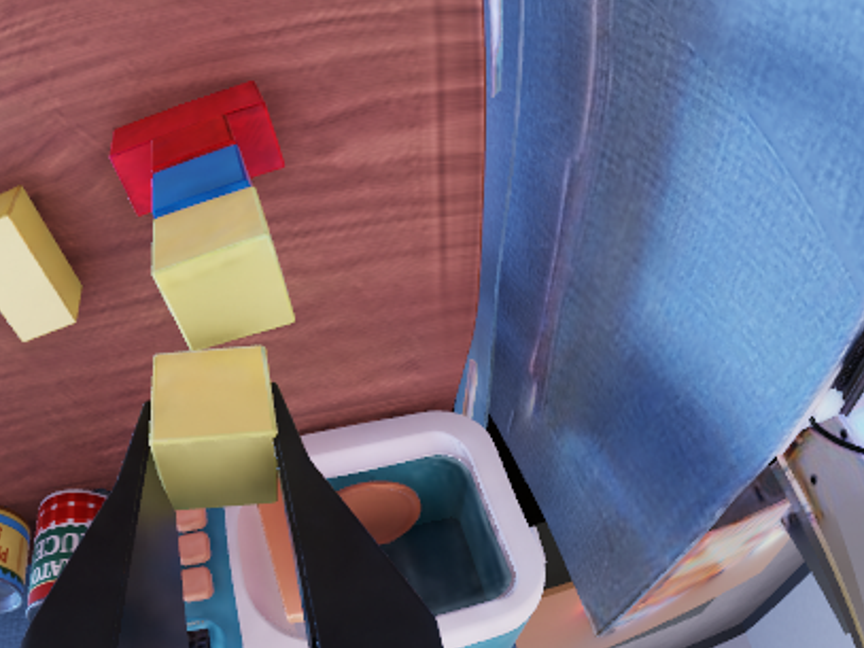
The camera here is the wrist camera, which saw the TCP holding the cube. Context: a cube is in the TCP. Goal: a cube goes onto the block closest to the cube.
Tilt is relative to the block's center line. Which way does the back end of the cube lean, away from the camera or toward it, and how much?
Away from the camera, 2 degrees.
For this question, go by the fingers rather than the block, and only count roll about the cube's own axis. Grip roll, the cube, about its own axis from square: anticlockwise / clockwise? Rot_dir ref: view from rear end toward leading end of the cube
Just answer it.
clockwise
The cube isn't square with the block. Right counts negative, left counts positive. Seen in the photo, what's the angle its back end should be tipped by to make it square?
-2°
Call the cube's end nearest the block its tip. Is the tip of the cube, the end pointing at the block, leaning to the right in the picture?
Yes
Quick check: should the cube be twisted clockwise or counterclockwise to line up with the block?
counterclockwise
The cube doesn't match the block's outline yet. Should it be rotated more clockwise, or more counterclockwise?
It should be rotated more counterclockwise.
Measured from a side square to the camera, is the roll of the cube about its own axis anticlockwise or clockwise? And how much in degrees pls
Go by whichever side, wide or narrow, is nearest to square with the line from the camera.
3° anticlockwise
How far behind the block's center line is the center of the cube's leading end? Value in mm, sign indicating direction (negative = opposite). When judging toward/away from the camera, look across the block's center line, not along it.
23.0
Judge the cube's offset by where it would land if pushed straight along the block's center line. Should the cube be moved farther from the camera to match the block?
No
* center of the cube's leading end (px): (213, 387)
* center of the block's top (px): (227, 298)
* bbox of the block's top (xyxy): [149, 233, 298, 355]
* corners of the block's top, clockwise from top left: (149, 272), (269, 233), (298, 322), (190, 355)
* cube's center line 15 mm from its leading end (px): (216, 430)
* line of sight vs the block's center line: 36°
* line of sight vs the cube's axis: 46°
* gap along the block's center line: 8.5 mm
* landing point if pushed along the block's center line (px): (211, 366)
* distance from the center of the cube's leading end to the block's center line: 23.8 mm
